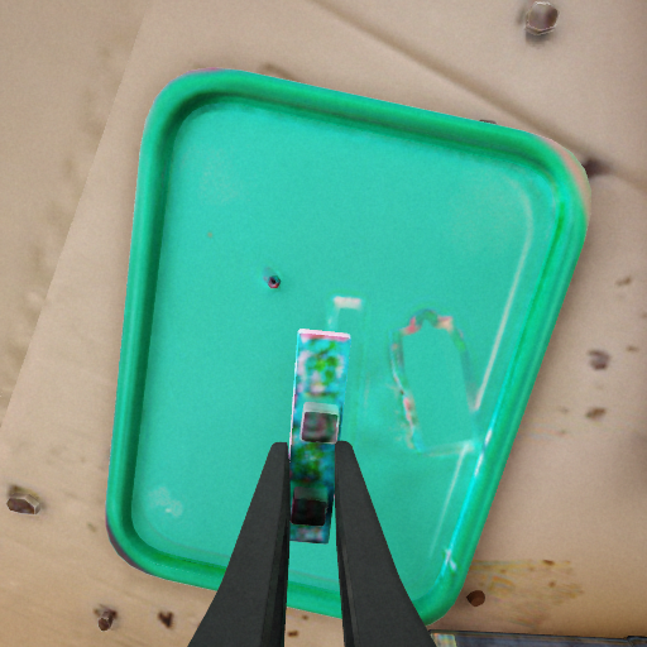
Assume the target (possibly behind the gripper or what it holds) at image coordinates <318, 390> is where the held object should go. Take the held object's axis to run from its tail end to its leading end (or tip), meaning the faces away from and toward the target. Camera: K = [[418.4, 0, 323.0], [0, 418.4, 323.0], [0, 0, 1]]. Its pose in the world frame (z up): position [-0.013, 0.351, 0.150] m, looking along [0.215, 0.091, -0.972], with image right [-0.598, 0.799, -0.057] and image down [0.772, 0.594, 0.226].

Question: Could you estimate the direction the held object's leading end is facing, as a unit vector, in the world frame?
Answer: [-0.02, -0.12, -0.99]

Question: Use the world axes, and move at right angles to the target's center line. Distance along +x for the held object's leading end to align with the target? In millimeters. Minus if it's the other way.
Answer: 6.7

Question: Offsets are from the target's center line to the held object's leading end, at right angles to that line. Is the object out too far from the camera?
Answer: No

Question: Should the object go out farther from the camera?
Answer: Yes

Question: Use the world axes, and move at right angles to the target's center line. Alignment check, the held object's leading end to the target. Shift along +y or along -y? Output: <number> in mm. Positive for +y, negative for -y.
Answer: 1.8

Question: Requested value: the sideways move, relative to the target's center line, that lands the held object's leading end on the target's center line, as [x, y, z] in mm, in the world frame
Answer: [6.7, 1.8, 0.0]

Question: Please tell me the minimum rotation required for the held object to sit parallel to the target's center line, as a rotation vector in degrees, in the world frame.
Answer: [7, -1, 0]

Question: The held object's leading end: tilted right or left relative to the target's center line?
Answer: Left

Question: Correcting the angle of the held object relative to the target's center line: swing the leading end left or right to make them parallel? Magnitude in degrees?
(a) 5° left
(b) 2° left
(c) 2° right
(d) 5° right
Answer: d

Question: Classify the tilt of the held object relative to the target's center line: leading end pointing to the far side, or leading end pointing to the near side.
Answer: Near side

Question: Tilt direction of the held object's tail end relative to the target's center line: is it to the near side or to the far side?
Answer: Far side

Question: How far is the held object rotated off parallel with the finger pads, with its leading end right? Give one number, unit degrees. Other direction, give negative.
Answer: 0
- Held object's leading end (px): (314,443)
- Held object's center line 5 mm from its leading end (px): (314,455)
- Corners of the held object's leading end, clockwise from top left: (298,328), (352,332), (328,538), (282,535)
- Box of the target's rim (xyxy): [115, 78, 589, 627]
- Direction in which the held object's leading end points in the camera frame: [-0.02, -0.31, 0.95]
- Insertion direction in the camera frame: [0.06, -0.23, 0.97]
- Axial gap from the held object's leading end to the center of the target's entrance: 48.3 mm
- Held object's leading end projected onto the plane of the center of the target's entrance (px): (325,373)
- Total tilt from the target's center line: 7°
